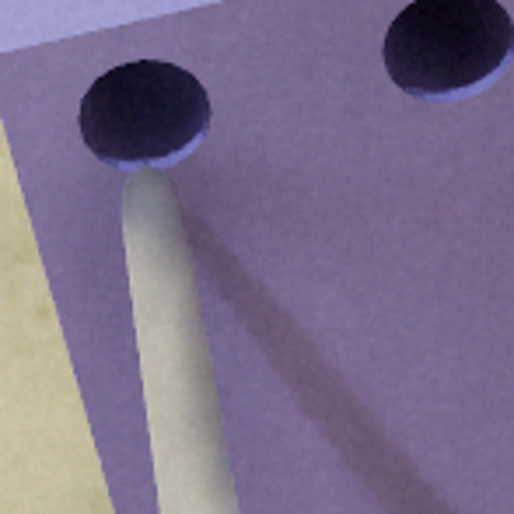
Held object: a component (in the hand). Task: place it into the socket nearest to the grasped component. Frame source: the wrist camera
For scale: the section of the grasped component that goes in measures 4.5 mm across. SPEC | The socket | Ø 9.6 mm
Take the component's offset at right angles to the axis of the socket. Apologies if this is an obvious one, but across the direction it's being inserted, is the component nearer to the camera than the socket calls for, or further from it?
further
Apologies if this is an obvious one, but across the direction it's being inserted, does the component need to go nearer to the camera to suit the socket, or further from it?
nearer
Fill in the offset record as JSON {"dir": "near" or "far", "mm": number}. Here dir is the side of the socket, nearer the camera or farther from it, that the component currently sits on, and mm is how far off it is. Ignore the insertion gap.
{"dir": "far", "mm": 4.6}
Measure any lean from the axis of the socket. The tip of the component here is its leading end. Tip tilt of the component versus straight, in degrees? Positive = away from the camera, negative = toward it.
+12°
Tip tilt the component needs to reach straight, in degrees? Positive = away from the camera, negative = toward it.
-12°
